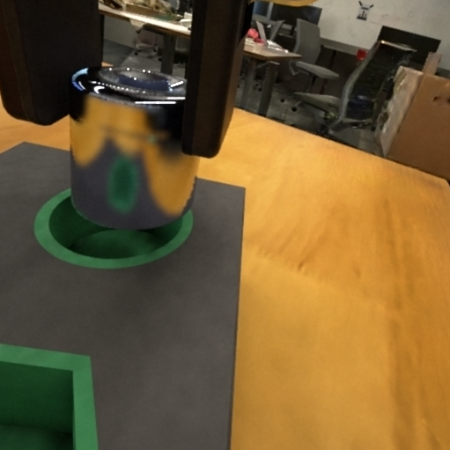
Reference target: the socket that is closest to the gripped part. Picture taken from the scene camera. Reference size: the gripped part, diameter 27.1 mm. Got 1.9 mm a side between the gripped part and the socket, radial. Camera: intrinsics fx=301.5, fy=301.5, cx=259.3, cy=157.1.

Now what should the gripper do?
Move the gripped part 3 mm left and 3 mm away from the camera. Then push it straight in.
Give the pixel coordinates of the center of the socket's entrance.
[121, 215]
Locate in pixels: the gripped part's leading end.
[136, 195]
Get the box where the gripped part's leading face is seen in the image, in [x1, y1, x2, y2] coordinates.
[71, 169, 193, 231]
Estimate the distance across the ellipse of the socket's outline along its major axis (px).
134 px
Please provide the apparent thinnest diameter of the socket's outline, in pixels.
75 px
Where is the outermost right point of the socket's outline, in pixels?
[182, 215]
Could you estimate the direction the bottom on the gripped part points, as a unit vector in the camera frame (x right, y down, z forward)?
[-0.22, 0.90, 0.38]
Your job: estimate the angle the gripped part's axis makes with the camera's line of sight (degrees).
57°
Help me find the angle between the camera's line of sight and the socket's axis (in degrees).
53°
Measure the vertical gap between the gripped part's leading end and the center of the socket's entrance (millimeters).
8 mm
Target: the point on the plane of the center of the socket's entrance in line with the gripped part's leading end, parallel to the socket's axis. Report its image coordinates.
[134, 222]
